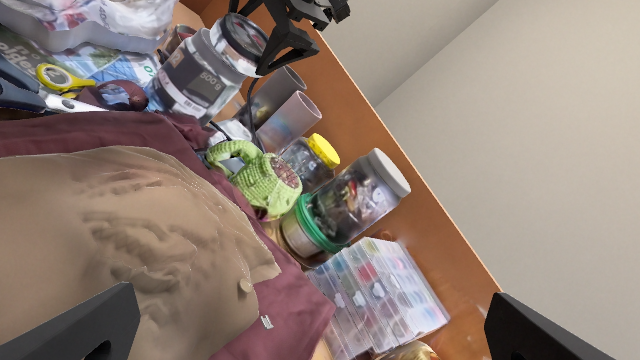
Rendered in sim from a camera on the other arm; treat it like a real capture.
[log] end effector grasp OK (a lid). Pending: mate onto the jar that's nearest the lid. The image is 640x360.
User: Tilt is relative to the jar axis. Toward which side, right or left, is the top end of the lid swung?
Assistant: left
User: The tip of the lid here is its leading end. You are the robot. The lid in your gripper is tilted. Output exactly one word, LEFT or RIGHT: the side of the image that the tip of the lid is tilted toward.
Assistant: RIGHT
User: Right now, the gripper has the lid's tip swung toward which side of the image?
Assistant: Right
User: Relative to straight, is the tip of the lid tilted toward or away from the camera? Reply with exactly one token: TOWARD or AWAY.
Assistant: AWAY
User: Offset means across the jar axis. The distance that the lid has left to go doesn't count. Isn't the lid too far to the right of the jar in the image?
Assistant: Yes
